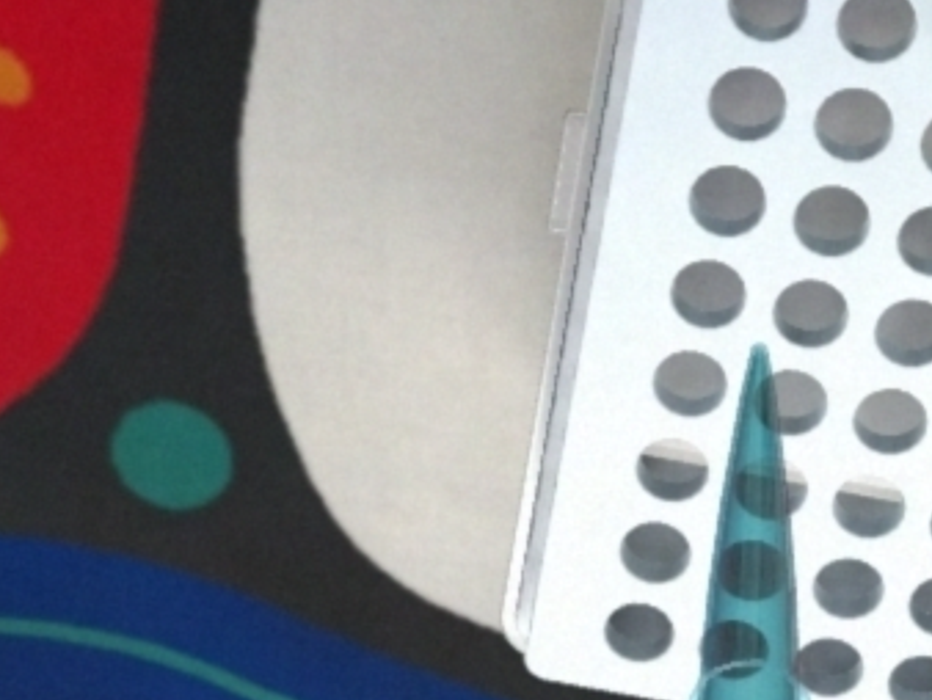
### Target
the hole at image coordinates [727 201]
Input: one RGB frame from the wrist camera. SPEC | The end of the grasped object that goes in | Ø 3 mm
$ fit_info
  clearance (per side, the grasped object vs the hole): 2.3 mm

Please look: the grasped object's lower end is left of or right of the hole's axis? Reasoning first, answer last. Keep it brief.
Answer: Leading end at [759, 350], hole at [727, 201]
Gap along the axis ≈ 32.3 mm
Pushed straight in, it lands at [772, 200]
Its miss has a component of 44.2 px right
Scale that way ≈ 10.08 px/mm
Offset = 44.2 / 10.08 = 4.4 mm
Answer: Right

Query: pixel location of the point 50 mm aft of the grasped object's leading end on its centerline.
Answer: [749, 691]

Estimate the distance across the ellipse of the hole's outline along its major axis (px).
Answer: 76 px

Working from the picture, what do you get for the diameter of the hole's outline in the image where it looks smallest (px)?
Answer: 69 px

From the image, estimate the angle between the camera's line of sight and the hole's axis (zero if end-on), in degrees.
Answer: 24°

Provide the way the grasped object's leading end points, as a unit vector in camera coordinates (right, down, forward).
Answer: [0.03, -0.47, 0.88]

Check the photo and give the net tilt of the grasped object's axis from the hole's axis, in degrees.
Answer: 2°
